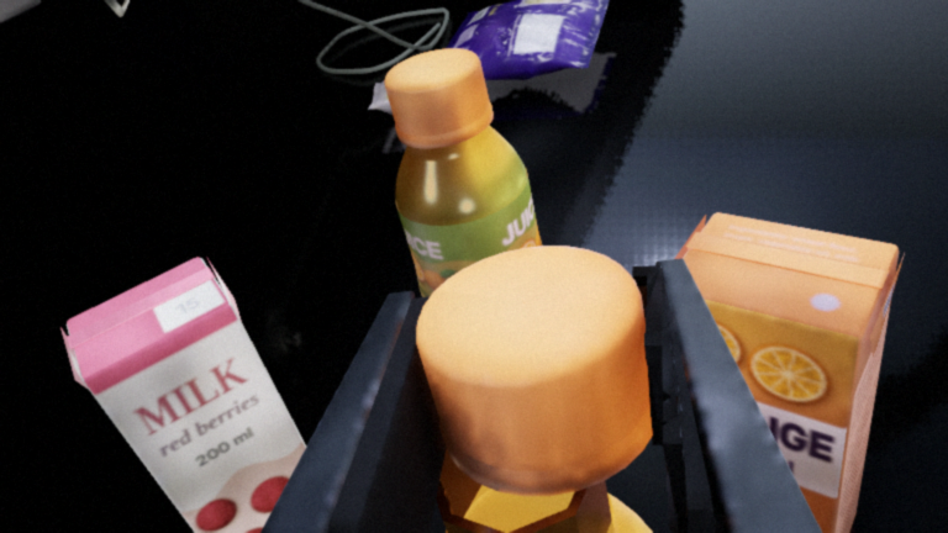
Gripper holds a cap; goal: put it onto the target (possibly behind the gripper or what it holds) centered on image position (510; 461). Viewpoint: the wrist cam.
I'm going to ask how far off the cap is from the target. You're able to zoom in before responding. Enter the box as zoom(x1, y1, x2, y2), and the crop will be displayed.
zoom(310, 13, 830, 533)
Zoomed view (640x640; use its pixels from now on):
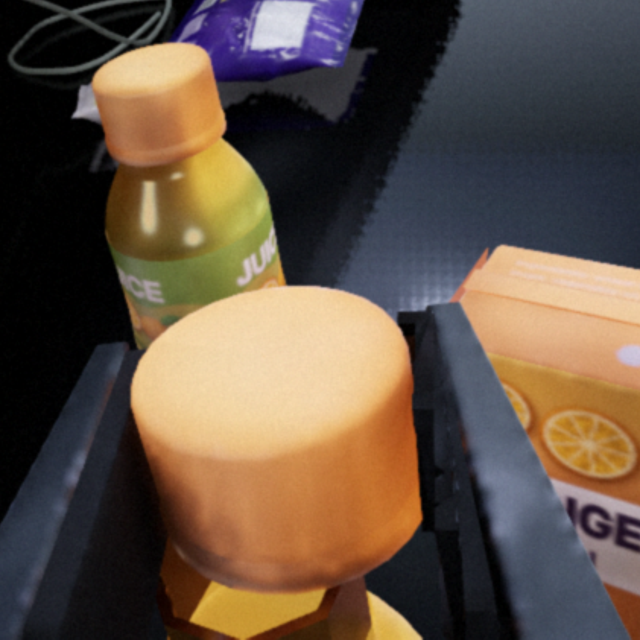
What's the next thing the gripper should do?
Tilt the cap's tail end 5° closer to the camera, pivoting on its leading end. Shift the cap 7.0 mm left and 2.6 mm closer to the camera. Then push it straight on.
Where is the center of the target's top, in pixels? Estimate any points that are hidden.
x=247, y=551
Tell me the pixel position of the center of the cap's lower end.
x=293, y=488
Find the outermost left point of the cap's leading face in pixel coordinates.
x=164, y=520
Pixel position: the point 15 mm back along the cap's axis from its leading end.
x=270, y=386
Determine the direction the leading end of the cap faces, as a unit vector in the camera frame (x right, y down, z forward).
[0.22, 0.83, 0.52]
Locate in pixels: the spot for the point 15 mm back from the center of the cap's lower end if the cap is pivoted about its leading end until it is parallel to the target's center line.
x=273, y=394
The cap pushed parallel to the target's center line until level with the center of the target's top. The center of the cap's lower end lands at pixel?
x=300, y=520
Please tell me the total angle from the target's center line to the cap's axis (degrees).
5°
